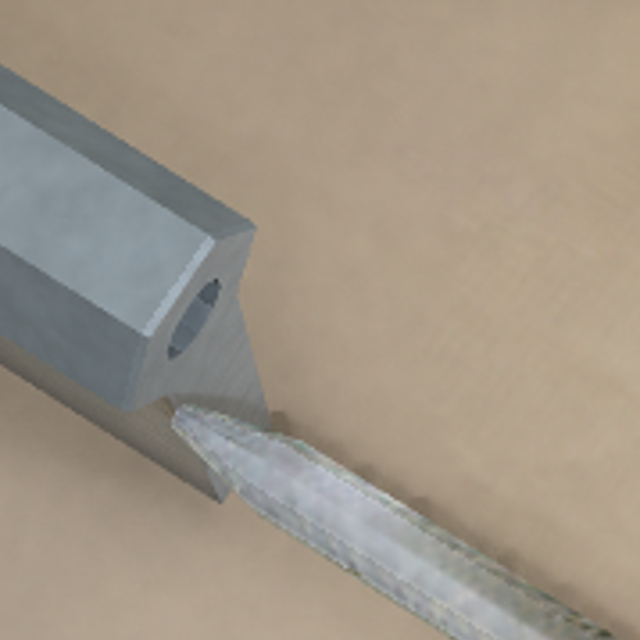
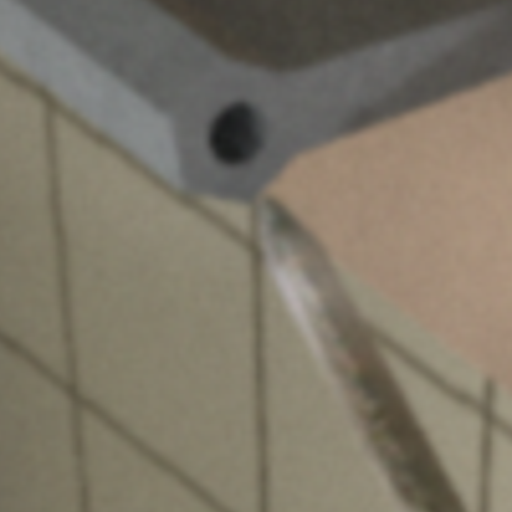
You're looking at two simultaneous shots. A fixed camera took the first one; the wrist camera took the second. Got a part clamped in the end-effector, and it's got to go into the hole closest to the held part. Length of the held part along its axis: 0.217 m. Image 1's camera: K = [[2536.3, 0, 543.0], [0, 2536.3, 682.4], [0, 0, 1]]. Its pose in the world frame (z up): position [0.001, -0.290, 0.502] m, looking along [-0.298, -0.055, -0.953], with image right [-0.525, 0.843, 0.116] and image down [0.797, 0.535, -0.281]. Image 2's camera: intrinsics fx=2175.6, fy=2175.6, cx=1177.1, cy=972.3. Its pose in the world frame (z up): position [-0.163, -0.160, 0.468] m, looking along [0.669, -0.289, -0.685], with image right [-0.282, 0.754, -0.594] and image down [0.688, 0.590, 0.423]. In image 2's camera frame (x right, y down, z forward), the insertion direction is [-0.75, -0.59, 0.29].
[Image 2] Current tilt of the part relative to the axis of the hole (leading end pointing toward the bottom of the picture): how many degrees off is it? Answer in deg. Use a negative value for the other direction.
-16
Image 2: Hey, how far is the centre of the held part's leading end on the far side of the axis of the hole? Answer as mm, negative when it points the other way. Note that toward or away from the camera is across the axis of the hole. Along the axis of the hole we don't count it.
4.7
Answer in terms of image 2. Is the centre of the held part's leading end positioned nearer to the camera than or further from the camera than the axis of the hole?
Further
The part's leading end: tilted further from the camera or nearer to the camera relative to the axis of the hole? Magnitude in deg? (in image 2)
Further, 10 degrees
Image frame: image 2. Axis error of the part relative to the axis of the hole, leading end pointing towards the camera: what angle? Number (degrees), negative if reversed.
-10
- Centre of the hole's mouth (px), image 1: (193, 319)
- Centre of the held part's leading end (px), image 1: (182, 417)
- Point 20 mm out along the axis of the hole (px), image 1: (449, 480)
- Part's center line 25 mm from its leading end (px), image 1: (476, 601)
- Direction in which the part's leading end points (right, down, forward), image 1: [-0.78, -0.50, 0.38]
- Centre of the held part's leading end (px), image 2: (268, 204)
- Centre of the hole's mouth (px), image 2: (238, 133)
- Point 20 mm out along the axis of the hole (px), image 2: (376, 238)
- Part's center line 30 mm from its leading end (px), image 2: (376, 408)
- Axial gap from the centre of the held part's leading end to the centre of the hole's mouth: 3.0 mm
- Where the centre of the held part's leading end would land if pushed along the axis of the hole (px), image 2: (248, 189)
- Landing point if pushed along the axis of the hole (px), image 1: (143, 393)
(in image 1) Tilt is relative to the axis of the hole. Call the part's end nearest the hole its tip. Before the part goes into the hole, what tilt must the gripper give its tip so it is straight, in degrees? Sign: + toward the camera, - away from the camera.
+19°
